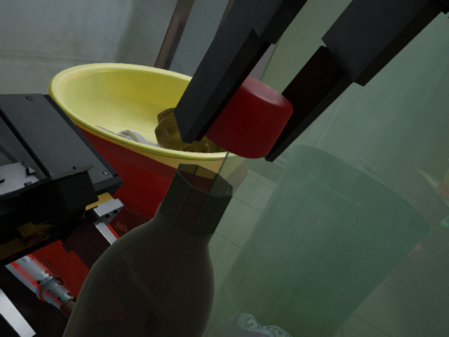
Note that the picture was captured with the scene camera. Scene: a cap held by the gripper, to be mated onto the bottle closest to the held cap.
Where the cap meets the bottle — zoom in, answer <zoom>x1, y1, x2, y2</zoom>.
<zoom>140, 80, 330, 270</zoom>
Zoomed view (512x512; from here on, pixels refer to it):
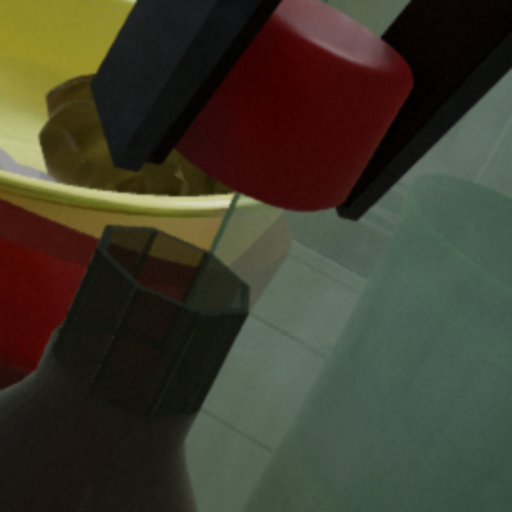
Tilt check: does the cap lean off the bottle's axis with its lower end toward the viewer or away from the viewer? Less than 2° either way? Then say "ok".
Away
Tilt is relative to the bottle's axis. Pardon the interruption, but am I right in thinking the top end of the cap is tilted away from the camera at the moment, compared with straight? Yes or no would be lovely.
No
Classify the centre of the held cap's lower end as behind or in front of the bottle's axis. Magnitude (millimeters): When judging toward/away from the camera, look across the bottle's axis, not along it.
Behind, 2 mm
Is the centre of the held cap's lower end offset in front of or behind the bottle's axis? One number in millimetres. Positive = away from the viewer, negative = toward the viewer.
+2
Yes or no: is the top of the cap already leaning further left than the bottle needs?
no
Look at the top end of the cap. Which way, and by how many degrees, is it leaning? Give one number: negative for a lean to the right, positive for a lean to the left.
-2°
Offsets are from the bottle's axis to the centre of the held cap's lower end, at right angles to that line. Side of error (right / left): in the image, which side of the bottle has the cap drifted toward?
Right
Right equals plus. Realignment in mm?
-2 mm
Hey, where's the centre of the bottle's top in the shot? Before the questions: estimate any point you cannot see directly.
(176, 267)
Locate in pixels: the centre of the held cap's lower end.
(244, 157)
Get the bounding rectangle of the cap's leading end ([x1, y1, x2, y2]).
[148, 102, 335, 218]
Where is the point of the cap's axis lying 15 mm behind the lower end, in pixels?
(292, 67)
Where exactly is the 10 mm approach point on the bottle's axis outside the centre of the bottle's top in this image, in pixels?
(203, 210)
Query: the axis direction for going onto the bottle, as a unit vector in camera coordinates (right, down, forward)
[-0.41, 0.84, 0.35]
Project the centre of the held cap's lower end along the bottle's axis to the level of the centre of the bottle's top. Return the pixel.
(190, 268)
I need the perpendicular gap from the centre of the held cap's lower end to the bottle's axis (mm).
3 mm
